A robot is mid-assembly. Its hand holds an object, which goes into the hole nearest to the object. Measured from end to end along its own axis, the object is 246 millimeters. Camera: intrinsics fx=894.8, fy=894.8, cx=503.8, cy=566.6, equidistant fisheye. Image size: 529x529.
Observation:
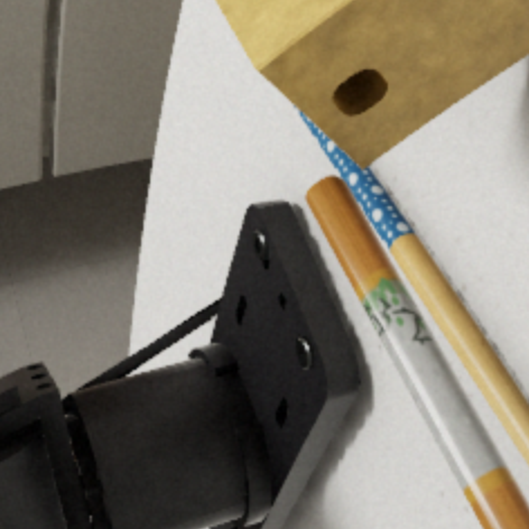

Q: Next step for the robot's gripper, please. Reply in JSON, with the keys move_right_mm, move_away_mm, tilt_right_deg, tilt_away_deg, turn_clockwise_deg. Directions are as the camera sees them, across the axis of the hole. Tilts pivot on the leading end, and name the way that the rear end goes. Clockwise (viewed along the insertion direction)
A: {"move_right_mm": 12.3, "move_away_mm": -12.8, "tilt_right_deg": 0, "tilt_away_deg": -1, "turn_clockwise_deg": 0}
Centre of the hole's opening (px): [360, 92]
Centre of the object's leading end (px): [324, 189]
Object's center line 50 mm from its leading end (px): [466, 445]
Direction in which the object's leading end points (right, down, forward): [-0.46, -0.86, 0.22]
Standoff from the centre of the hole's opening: 2 mm
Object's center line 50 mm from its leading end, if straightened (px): [468, 442]
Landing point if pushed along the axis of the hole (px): [319, 180]
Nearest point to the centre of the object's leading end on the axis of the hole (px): [366, 101]
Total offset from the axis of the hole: 18 mm
